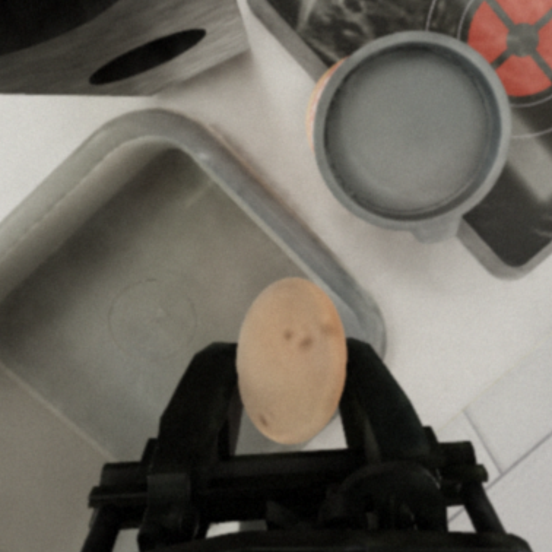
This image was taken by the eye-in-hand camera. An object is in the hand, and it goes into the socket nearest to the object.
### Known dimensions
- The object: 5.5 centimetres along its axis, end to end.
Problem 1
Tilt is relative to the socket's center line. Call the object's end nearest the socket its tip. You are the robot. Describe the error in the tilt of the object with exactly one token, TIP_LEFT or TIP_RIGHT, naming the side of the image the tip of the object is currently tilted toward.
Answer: TIP_RIGHT

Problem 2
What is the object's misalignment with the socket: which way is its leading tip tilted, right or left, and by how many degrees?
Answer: Right, 27.0 degrees

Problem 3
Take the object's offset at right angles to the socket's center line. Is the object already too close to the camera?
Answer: No

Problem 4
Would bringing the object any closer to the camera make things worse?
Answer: No
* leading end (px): (294, 281)
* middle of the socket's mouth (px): (150, 57)
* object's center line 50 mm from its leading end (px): (289, 417)
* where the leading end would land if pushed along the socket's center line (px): (176, 54)
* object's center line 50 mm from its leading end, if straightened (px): (358, 403)
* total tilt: 27.9°
